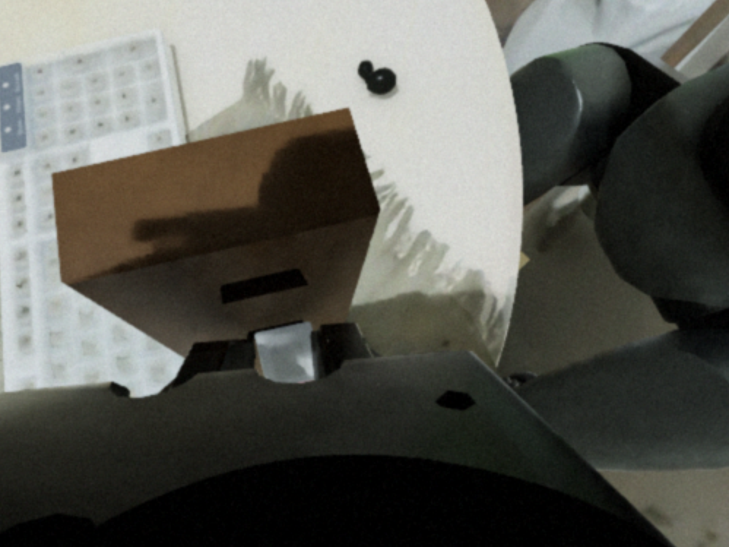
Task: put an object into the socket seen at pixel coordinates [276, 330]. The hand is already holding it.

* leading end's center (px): x=282, y=328
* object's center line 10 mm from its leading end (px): x=289, y=363
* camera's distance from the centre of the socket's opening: 11.9 cm
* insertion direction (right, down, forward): [-0.22, -0.95, 0.23]
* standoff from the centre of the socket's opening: 3.8 mm
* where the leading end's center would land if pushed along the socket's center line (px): x=279, y=315
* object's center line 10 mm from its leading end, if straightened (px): x=290, y=364
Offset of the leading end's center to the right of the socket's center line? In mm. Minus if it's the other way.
1.7
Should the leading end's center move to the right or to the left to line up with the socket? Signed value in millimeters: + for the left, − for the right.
1.7
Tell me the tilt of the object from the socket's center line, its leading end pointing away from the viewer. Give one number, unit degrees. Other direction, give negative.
-26
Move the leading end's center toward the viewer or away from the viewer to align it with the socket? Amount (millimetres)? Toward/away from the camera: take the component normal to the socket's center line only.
13.3 mm away
